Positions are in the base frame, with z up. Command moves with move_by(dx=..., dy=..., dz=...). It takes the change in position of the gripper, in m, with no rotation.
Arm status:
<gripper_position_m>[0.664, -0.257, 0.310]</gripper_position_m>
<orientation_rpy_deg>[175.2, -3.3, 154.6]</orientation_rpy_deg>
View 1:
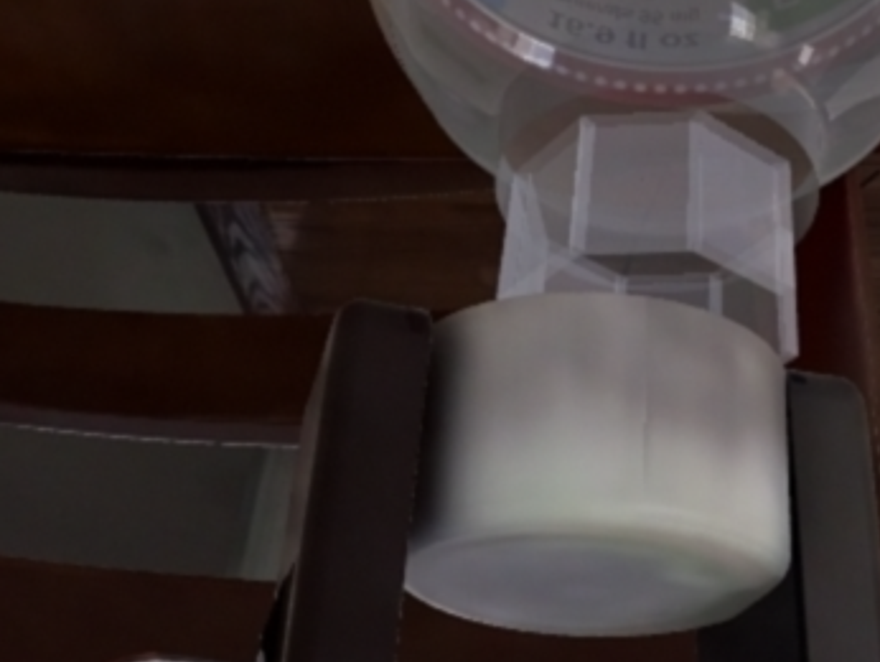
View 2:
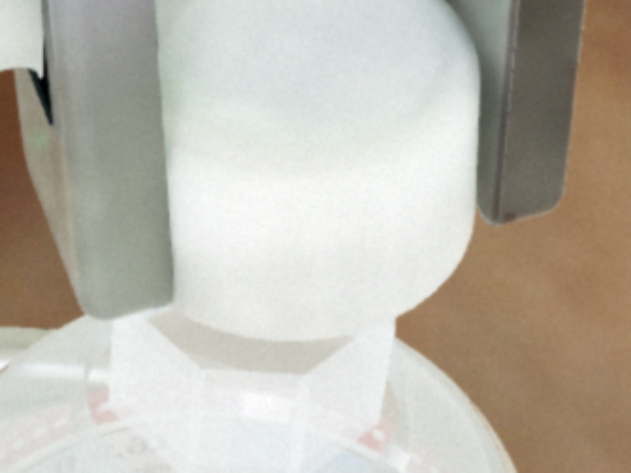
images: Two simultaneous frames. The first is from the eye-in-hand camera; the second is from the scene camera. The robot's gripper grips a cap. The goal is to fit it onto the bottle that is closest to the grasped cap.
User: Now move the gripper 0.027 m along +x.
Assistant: move_by(dx=0.027, dy=0.000, dz=0.000)
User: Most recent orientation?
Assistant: [175.2, -3.3, 154.6]
